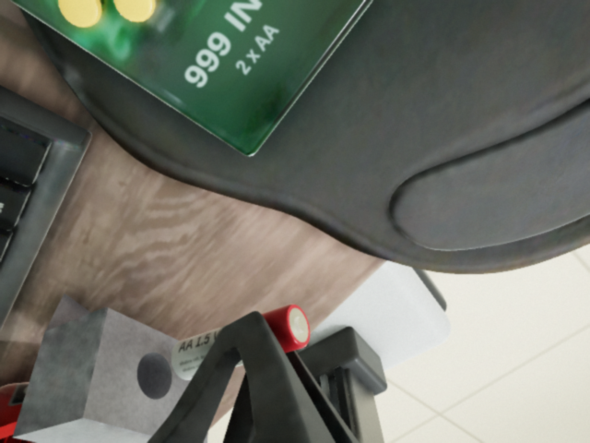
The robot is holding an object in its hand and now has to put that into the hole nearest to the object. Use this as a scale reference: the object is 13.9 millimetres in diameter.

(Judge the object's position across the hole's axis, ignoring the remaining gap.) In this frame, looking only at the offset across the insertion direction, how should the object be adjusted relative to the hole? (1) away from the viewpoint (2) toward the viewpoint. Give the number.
2
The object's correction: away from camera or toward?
Toward the camera.
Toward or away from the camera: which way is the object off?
Away from the camera
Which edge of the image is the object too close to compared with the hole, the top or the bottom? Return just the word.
top
